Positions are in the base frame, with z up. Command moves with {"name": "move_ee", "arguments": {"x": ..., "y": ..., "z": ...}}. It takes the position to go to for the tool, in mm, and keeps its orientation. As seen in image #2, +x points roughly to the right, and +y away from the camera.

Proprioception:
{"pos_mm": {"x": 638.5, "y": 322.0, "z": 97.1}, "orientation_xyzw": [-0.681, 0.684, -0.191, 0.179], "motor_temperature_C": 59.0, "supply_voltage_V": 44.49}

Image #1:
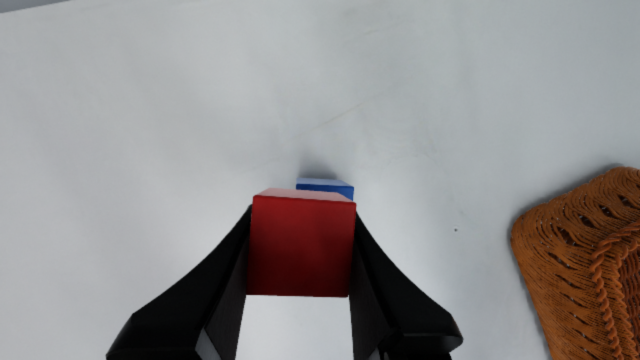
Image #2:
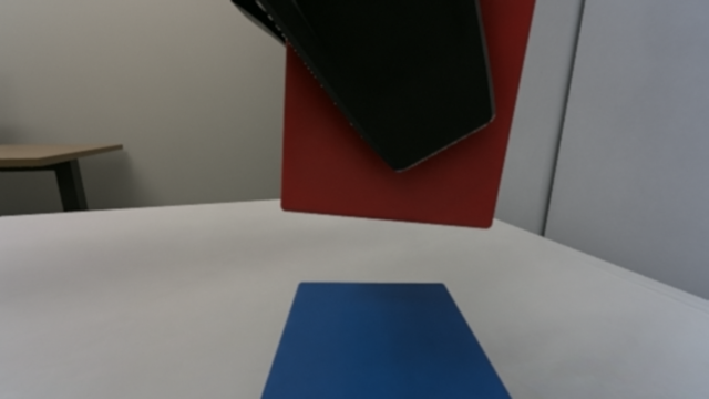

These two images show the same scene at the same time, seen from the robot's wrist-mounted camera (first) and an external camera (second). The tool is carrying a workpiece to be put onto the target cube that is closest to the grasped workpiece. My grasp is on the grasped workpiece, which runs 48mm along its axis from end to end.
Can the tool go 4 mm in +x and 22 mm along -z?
{"name": "move_ee", "arguments": {"x": 642.5, "y": 322.0, "z": 75.1}}
